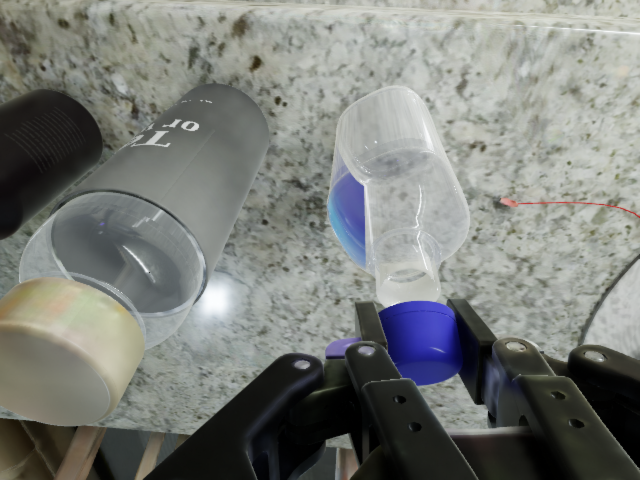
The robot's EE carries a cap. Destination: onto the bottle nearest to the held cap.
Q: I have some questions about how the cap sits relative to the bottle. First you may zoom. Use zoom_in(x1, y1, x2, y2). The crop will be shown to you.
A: zoom_in(310, 230, 500, 420)
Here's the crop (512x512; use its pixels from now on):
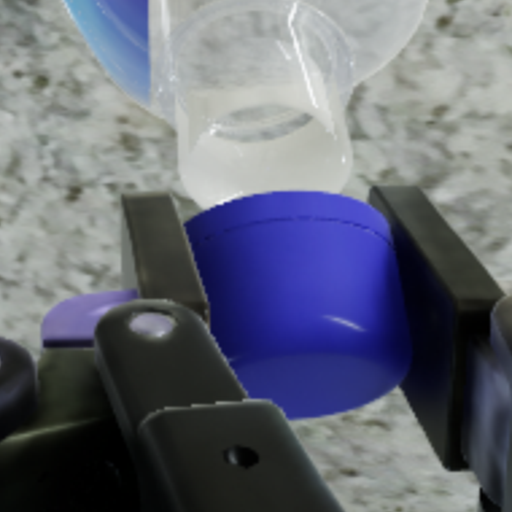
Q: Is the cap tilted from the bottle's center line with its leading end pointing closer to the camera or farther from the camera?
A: closer
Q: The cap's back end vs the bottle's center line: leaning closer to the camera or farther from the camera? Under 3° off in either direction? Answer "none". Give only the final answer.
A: farther
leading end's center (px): (276, 244)
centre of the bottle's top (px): (264, 163)
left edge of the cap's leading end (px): (167, 257)
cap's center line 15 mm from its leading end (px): (293, 350)
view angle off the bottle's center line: 41°
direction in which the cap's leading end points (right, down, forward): [-0.01, -0.79, 0.62]
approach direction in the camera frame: [0.07, -0.56, 0.83]
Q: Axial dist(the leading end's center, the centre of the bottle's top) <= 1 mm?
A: no
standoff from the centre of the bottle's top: 16.4 mm
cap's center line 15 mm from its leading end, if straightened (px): (289, 330)
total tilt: 18°
